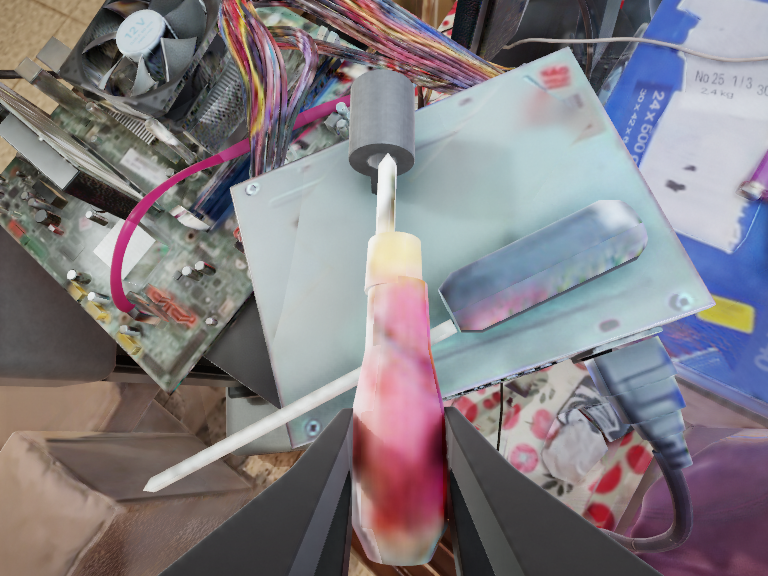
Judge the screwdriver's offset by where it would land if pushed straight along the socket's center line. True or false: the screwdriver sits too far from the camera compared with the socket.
False

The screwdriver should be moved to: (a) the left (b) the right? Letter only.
a

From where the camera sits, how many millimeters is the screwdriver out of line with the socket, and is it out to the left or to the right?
2.0 mm, to the right

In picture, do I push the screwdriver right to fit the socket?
No

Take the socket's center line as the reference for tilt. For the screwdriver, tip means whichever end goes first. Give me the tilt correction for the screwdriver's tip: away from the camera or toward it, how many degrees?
Toward the camera, 6°
